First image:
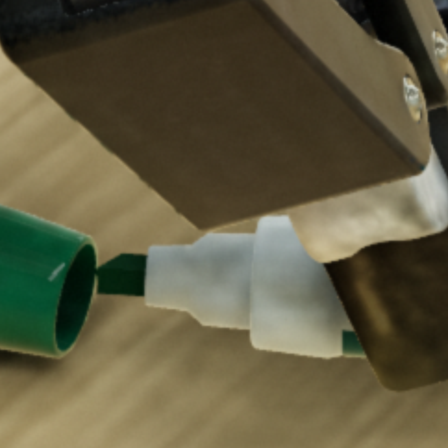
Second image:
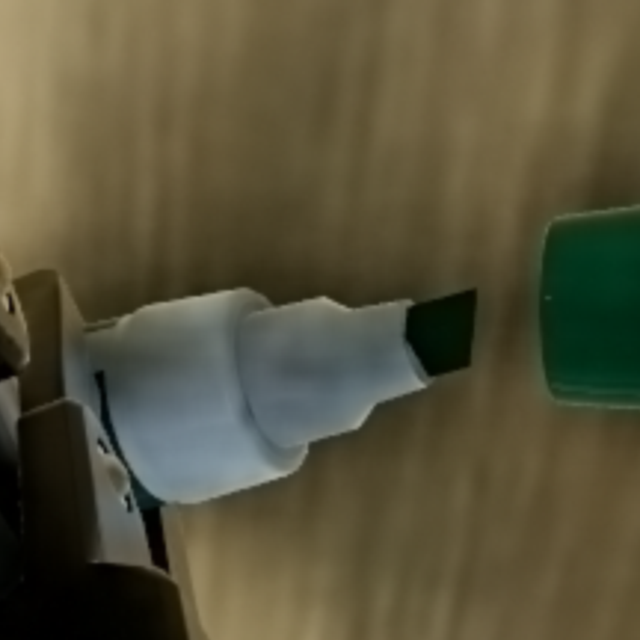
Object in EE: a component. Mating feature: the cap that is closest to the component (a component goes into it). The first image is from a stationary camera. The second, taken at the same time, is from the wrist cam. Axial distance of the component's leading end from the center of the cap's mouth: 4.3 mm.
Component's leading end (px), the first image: (98, 275)
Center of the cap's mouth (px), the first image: (75, 297)
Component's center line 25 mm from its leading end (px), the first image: (304, 288)
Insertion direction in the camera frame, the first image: [-0.93, -0.24, 0.29]
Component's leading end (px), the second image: (483, 315)
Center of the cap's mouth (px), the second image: (554, 310)
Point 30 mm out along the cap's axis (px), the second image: (210, 313)
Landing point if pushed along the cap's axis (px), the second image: (537, 314)
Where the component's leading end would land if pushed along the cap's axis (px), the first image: (64, 267)

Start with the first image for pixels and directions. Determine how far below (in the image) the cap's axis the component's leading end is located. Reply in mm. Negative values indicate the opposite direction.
-3.2

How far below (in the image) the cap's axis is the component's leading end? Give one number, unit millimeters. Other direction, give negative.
-3.2

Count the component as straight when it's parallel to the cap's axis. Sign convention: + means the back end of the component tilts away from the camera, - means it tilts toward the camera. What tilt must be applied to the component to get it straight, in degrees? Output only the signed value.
-10

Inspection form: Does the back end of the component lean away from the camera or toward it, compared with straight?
The back end leans 10° away from the camera.

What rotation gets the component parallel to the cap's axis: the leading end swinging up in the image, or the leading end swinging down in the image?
Up

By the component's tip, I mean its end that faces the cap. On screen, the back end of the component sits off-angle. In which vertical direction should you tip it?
Down

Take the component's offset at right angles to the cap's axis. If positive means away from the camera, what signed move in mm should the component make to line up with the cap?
+7.9 mm

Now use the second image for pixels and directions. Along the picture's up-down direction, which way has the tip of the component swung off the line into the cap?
Upward

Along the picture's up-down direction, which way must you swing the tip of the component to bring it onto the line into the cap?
Downward
